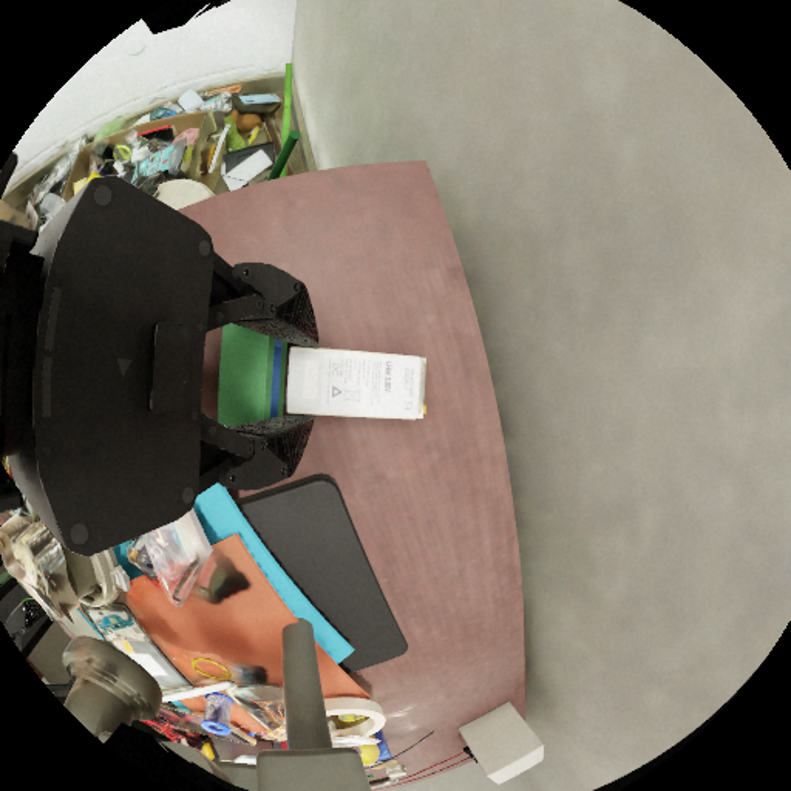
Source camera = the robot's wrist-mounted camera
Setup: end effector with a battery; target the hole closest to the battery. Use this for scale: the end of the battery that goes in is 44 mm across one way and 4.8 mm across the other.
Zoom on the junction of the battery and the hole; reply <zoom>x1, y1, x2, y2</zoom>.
<zoom>200, 200, 470, 470</zoom>
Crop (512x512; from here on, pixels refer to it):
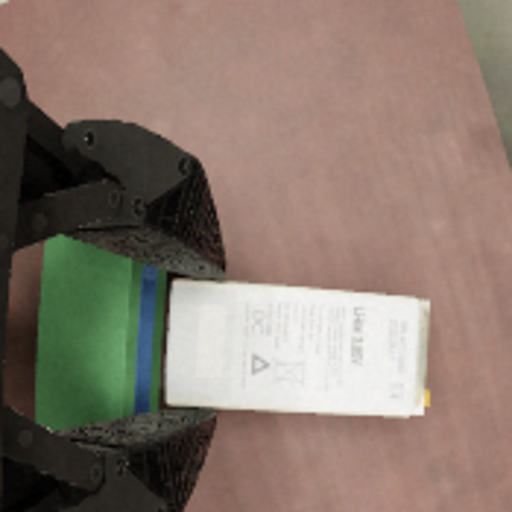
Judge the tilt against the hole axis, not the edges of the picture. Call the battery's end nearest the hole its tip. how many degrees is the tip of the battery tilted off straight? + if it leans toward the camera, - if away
+19°
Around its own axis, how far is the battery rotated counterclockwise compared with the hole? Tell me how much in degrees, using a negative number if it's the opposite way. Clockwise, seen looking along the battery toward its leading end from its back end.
-4
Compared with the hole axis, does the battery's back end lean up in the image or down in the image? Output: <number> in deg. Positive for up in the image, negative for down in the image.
1
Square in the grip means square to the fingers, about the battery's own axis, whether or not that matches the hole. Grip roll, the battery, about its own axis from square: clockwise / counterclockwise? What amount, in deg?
2 degrees clockwise
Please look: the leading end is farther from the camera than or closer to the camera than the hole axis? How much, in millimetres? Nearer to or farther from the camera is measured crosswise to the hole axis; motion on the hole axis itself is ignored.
Unclear from this view: somewhere between 0.0 mm and 10.0 mm farther. A closer look or another angle would help.
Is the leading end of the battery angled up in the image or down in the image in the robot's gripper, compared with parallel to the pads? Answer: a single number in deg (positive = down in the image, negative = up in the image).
0
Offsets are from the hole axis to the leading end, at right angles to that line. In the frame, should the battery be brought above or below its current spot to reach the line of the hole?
Below
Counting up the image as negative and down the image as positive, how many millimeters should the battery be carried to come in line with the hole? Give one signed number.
+3.0 mm
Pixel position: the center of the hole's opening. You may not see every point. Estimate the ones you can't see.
(144, 348)
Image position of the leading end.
(167, 341)
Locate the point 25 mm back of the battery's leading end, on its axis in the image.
(238, 345)
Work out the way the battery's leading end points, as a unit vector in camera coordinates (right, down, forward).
[-0.97, -0.06, -0.25]
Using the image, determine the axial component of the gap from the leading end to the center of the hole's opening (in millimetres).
5.0
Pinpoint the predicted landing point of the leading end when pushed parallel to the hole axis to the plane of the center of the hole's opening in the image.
(154, 340)
